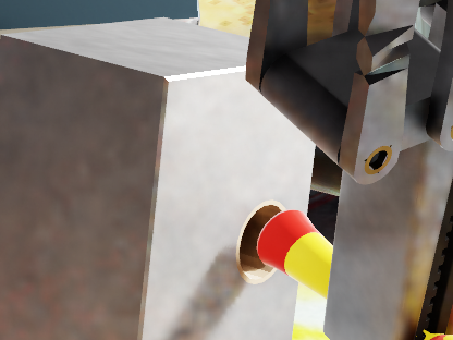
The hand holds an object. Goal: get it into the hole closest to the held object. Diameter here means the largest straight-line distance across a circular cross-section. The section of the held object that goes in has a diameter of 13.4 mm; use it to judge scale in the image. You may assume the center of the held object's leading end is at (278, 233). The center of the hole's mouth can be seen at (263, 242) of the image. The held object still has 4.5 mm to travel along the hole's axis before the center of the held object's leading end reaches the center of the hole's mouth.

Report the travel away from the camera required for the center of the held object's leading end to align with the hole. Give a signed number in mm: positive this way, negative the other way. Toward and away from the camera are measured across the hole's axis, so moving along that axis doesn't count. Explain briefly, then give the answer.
Leading end at (278, 233), hole at (263, 242)
Gap along the axis ≈ 4.5 mm
Pushed straight in, it lands at (261, 228)
Its miss has a component of 6.2 px towards the camera
Scale that way ≈ 2.7 px/mm
Offset = 6.2 / 2.7 = 2.3 mm
=> 2.3

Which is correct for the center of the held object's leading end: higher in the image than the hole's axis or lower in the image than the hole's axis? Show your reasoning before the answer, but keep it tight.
Leading end at (278, 233), hole at (263, 242)
Gap along the axis ≈ 4.5 mm
Pushed straight in, it lands at (261, 228)
Its miss has a component of 12.3 px up in the image
Scale that way ≈ 4.72 px/mm
Offset = 12.3 / 4.72 = 2.6 mm
=> Higher

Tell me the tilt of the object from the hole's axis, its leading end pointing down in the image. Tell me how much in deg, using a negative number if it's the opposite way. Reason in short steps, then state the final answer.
Leading end at (278, 233)
10 mm back along its center line: (307, 257)
If it were straight, that would be at (316, 245)
The difference has a component of 14.1 px down in the image
At about 4.82 px/mm, that's 14.1 / 4.82 = 2.9 mm
Its tail end leans asin(2.9 / 10) = 17° that way, so its leading end points up in the image
=> -17

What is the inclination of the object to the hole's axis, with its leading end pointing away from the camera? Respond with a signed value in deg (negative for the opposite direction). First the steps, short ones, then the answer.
Leading end at (278, 233)
10 mm back along its center line: (307, 257)
If it were straight, that would be at (316, 245)
The difference has a component of 2.5 px towards the camera
At about 2.68 px/mm, that's 2.5 / 2.68 = 0.9 mm
Its tail end leans asin(0.9 / 10) = 5° that way, so its leading end points away from the camera
=> 5
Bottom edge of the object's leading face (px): (262, 260)
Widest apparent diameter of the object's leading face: 62 px
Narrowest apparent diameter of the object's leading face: 38 px
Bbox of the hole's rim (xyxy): [239, 204, 287, 279]
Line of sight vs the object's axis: 52 deg
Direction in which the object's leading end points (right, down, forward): [-0.56, -0.50, 0.66]
